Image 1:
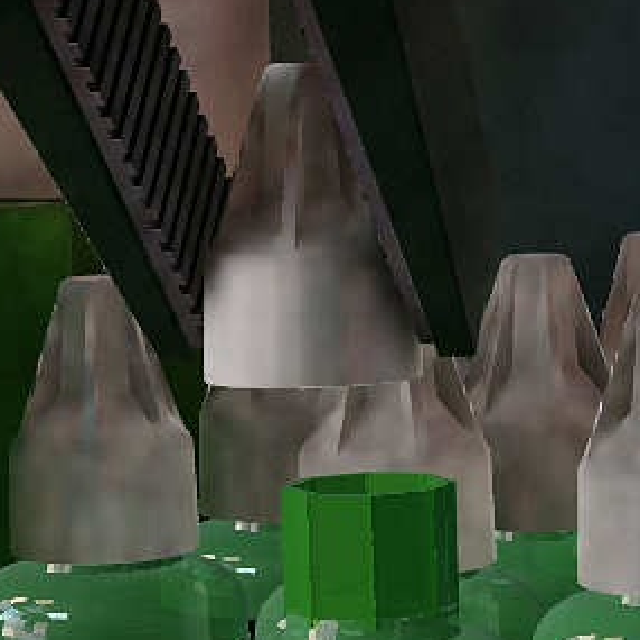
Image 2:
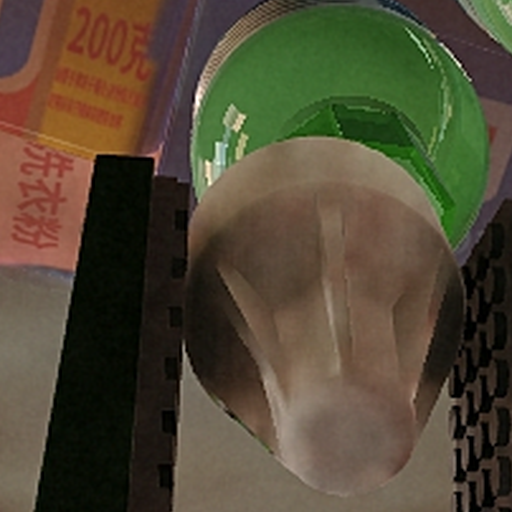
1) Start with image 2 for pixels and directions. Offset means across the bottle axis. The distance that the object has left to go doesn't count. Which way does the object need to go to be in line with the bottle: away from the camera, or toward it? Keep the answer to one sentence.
It needs to go away from the camera.
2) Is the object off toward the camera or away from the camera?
toward the camera
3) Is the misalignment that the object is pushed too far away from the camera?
No
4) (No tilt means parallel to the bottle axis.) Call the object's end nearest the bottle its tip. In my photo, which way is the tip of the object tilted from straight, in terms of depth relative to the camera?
Away from the camera
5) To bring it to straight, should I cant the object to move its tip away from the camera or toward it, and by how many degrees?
Tip toward the camera, 1.6°
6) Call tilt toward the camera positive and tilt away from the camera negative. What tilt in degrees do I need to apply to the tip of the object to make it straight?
+1.6°
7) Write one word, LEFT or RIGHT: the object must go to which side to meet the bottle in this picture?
RIGHT
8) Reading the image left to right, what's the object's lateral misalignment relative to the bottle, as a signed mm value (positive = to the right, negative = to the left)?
-6.2 mm
